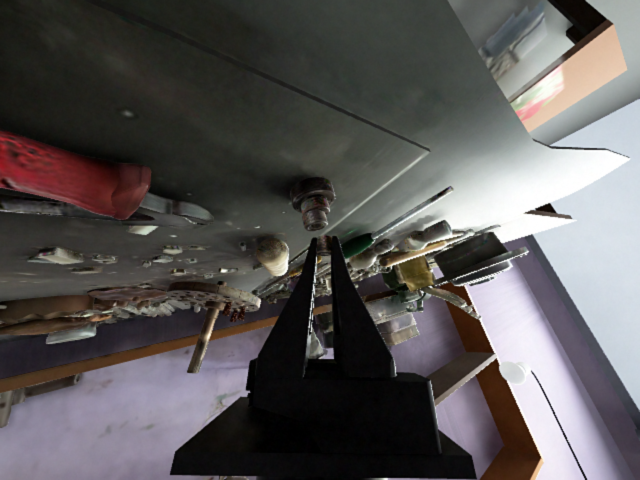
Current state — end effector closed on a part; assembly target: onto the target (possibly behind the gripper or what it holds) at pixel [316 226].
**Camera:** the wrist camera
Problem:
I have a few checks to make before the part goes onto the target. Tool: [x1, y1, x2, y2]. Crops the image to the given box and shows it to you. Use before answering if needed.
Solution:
[250, 180, 350, 280]
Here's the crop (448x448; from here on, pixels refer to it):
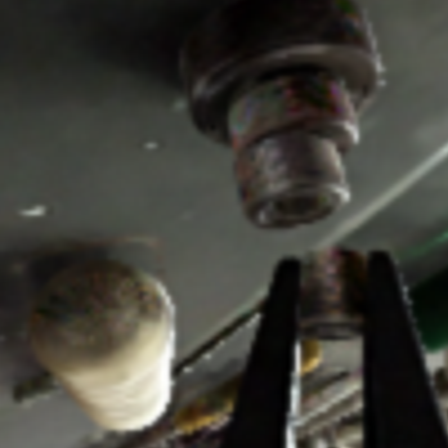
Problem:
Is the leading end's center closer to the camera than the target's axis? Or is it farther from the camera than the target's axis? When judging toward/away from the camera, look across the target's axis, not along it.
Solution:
Farther
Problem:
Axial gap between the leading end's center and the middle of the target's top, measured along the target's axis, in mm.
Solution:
5.5 mm
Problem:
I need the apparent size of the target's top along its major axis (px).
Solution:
107
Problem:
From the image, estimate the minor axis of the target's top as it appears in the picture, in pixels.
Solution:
41
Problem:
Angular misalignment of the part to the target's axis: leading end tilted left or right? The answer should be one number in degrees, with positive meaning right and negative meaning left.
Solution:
13.6
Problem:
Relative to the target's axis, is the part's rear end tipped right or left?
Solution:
Left
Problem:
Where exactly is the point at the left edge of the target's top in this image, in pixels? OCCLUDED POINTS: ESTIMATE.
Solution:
(244, 223)
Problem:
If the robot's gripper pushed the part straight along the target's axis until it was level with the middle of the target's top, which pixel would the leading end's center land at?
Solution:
(326, 226)
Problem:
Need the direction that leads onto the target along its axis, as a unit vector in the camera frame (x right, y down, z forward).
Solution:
[-0.22, -0.92, 0.32]
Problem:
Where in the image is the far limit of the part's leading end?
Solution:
(336, 268)
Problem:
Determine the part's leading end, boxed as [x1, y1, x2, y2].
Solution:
[298, 245, 370, 268]
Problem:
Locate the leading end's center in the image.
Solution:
(334, 257)
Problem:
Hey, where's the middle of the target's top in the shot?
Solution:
(296, 210)
